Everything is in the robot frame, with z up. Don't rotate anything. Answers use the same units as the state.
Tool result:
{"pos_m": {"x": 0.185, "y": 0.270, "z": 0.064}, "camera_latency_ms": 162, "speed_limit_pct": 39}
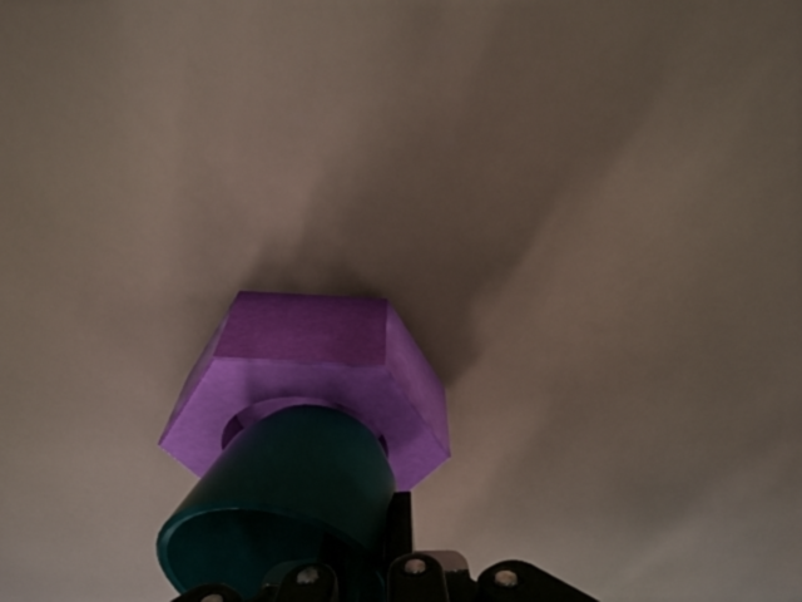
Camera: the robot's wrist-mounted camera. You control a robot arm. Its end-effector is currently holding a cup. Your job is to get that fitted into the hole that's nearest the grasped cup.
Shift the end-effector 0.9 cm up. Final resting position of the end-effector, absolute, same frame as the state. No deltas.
{"x": 0.185, "y": 0.270, "z": 0.073}
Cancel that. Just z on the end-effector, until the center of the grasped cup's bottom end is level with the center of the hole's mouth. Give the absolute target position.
{"x": 0.185, "y": 0.270, "z": 0.058}
